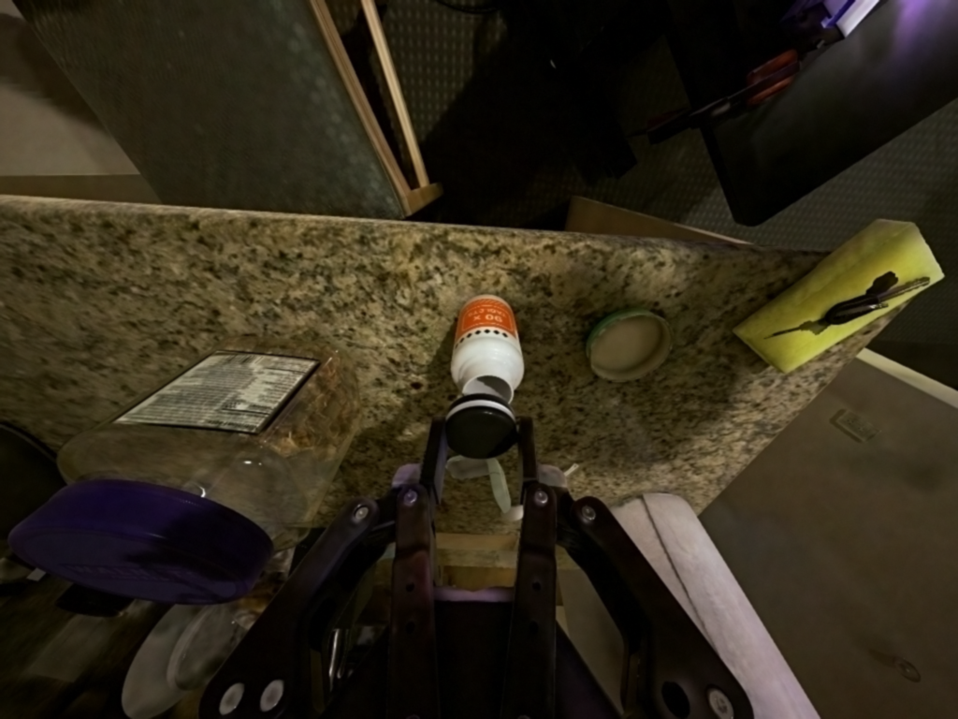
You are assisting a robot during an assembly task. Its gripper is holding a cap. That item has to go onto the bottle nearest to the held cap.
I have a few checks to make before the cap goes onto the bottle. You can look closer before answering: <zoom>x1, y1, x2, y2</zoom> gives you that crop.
<zoom>440, 370, 550, 480</zoom>
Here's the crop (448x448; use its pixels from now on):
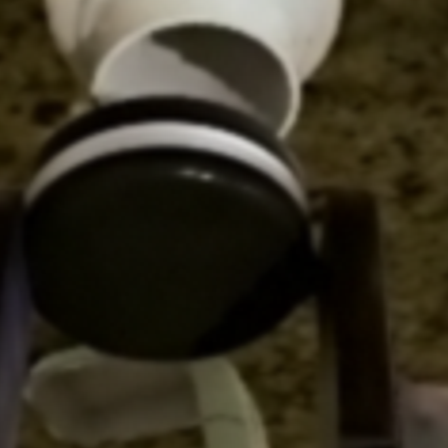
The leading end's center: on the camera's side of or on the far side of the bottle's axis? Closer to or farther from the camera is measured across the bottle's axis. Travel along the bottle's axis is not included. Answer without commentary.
far side
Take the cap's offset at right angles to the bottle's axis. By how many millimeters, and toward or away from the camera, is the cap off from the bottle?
5.2 mm away from the camera.
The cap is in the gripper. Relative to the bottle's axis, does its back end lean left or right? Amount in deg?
0°
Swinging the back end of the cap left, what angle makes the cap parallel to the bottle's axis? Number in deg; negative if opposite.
0
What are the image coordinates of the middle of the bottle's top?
(195, 99)
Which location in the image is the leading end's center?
(164, 197)
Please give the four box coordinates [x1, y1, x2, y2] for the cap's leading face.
[24, 93, 305, 287]
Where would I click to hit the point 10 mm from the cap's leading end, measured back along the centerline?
(164, 252)
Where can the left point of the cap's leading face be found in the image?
(24, 198)
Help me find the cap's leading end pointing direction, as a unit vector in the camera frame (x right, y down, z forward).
[0.00, -0.58, 0.82]
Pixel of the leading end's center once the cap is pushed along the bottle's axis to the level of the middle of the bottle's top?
(165, 125)
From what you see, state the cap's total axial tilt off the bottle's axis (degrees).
1
